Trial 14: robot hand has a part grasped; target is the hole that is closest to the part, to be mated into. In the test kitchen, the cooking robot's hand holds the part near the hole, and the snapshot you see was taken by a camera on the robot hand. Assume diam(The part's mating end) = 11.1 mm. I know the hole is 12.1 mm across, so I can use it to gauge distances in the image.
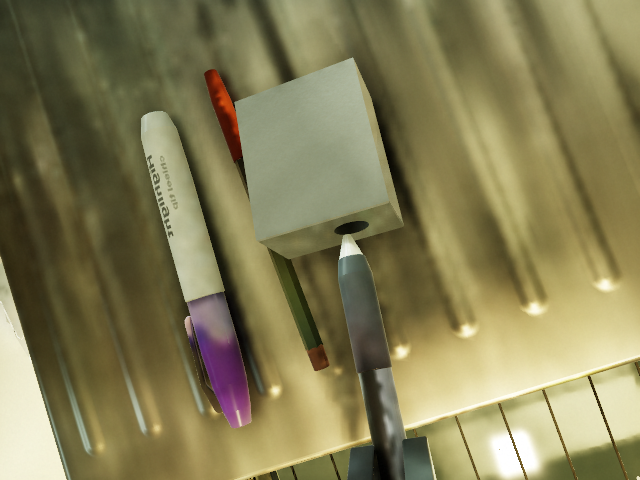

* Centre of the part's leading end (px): (346, 235)
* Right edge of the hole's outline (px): (369, 224)
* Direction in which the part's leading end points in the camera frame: [-0.18, -0.94, 0.30]
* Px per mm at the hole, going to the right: 2.9
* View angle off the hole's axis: 71°
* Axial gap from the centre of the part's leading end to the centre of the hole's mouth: 3.9 mm
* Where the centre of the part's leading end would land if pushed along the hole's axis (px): (344, 224)
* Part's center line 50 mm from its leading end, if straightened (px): (380, 390)

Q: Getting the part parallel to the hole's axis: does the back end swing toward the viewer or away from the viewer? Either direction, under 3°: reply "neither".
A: neither

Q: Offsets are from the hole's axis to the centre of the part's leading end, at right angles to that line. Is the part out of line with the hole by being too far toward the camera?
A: Yes

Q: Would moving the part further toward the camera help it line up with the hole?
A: No
